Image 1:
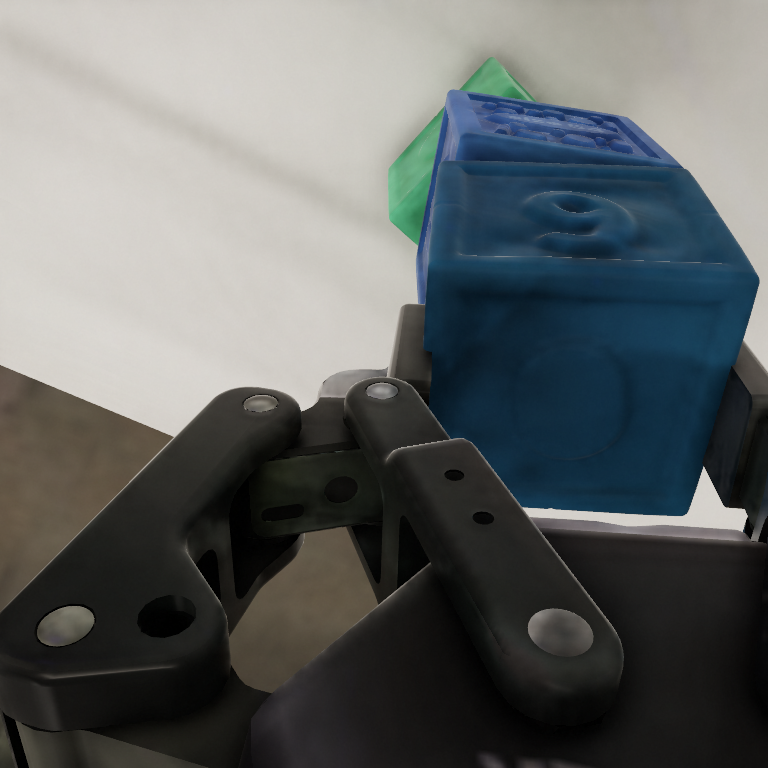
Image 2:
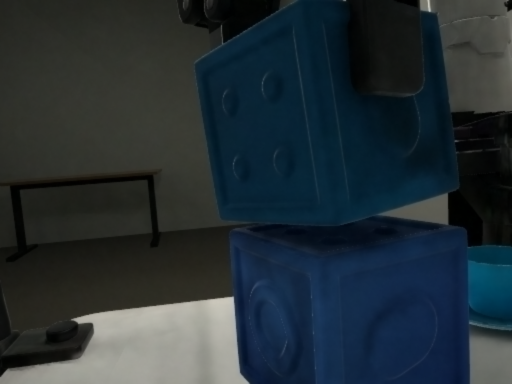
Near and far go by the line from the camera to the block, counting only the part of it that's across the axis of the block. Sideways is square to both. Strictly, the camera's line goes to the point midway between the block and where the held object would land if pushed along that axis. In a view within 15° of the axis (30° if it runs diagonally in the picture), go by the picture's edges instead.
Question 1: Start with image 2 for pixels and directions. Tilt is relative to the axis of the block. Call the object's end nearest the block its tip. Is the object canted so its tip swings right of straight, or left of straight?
Right

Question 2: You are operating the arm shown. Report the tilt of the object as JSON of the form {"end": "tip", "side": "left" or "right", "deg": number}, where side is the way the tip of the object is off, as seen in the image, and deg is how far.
{"end": "tip", "side": "right", "deg": 5}

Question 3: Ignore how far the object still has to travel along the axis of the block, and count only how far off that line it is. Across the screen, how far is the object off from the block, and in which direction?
0.9 mm to the left

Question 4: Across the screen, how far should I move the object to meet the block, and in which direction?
0.9 mm to the right

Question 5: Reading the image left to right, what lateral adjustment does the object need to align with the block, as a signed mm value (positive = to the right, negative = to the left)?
+0.9 mm
